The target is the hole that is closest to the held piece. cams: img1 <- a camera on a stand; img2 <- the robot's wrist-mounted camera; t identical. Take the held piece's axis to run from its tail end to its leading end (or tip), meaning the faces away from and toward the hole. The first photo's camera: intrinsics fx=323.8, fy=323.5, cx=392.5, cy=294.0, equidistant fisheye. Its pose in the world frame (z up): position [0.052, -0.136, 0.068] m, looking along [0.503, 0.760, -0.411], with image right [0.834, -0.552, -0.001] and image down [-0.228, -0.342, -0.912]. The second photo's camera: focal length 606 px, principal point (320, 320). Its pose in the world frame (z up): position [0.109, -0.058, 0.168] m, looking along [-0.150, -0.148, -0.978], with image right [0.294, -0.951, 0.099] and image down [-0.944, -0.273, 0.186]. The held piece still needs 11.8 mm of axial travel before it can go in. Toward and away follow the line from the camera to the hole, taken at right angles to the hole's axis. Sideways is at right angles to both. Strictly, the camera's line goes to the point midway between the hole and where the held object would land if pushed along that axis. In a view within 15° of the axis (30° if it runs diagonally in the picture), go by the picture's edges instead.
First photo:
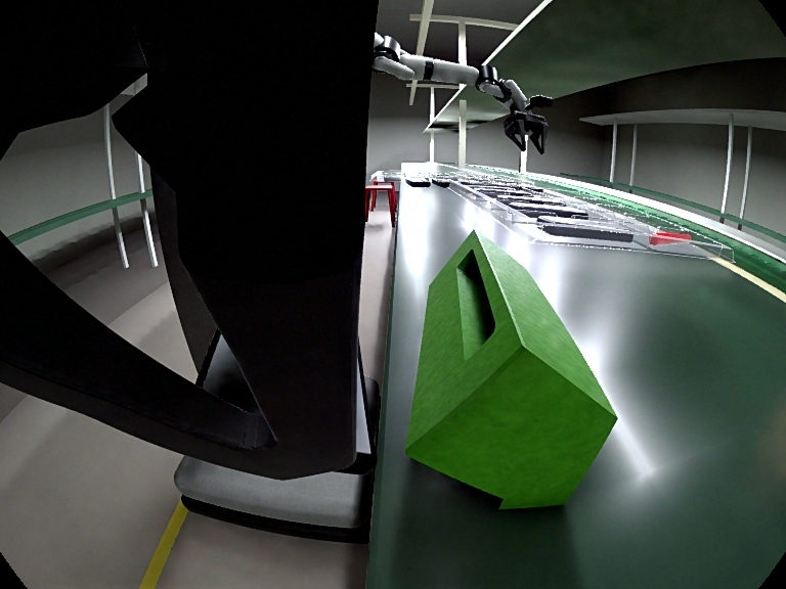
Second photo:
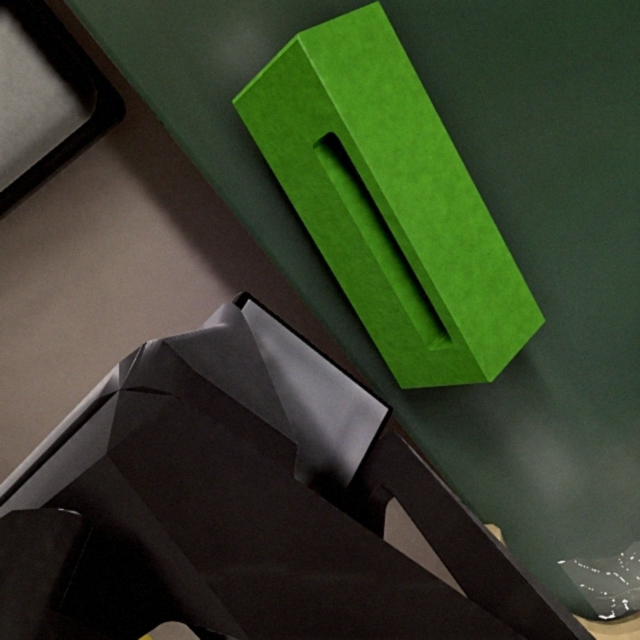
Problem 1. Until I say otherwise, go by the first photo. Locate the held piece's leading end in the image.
(359, 373)
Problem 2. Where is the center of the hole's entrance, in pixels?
(470, 288)
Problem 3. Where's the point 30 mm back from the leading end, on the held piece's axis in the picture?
(232, 335)
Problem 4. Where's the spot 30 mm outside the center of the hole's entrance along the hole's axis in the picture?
(370, 218)
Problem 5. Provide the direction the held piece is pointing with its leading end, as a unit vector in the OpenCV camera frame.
[0.87, 0.32, 0.38]
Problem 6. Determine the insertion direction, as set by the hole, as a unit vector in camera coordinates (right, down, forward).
[0.82, 0.56, 0.11]
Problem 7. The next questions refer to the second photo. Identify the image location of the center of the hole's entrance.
(384, 247)
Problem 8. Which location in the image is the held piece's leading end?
(320, 352)
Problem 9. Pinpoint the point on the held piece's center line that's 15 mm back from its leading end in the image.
(289, 403)
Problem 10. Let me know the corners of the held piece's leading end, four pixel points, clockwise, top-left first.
(237, 292), (246, 288), (396, 408), (383, 407)
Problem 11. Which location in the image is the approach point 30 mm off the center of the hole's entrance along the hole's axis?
(290, 319)
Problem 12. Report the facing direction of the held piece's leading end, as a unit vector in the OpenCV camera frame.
[0.49, -0.80, 0.36]
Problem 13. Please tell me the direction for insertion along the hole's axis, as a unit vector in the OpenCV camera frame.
[0.66, -0.53, 0.53]
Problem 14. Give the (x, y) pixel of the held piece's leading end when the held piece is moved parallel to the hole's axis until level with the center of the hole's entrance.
(349, 327)
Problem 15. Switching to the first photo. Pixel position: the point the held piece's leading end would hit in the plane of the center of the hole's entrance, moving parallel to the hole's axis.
(400, 398)
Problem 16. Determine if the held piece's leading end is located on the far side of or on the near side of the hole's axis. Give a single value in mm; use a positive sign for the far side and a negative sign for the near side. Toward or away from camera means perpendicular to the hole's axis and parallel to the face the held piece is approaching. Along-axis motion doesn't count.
-3
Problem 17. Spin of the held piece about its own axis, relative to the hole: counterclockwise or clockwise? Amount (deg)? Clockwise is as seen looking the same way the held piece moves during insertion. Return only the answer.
Counterclockwise, 1°
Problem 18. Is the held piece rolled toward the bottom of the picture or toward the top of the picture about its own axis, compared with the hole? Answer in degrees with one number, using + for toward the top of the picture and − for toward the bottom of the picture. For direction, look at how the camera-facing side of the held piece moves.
1
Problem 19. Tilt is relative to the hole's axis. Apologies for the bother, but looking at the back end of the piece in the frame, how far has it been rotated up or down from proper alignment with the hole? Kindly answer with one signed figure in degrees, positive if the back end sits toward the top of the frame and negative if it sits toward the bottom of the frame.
-14°
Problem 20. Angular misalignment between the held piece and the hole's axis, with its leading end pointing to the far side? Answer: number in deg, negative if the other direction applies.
16
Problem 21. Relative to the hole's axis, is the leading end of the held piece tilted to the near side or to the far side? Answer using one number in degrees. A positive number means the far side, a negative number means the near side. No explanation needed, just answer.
16
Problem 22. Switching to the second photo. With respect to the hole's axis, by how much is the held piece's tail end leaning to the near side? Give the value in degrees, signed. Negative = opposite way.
-10
